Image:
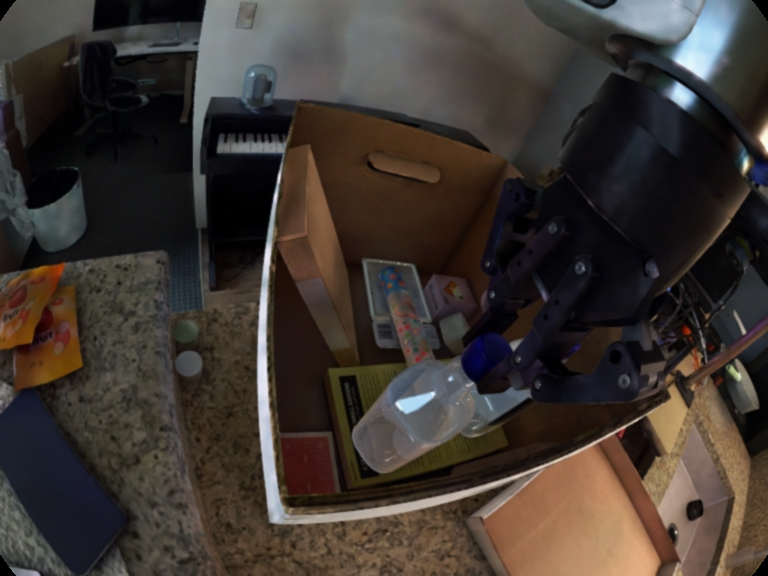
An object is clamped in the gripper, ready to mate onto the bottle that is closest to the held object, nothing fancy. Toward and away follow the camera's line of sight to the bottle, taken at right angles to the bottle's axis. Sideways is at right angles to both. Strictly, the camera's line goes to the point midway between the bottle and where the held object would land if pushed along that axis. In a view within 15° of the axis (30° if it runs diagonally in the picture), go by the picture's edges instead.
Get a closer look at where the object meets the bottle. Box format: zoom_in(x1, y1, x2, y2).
zoom_in(430, 320, 530, 420)
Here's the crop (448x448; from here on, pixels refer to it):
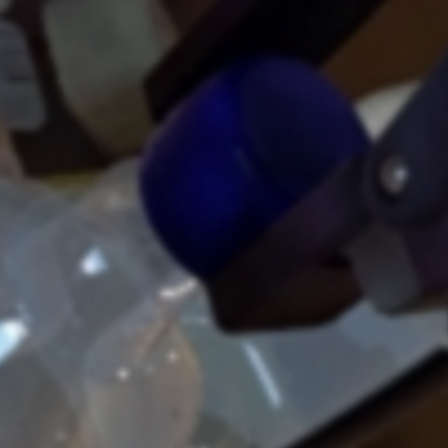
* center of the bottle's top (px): [164, 223]
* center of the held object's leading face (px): [213, 211]
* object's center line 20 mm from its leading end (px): [303, 140]
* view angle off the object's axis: 52°
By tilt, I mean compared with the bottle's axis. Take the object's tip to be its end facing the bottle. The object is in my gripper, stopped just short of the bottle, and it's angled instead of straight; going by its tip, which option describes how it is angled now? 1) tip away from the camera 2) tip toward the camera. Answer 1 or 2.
2
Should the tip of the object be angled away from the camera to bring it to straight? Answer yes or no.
yes
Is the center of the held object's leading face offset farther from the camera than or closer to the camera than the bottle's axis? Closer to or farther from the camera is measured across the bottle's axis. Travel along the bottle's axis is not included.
farther
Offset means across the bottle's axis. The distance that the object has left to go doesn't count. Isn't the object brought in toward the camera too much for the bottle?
No
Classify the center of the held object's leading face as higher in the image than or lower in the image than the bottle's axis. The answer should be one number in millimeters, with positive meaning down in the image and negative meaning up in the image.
3.6
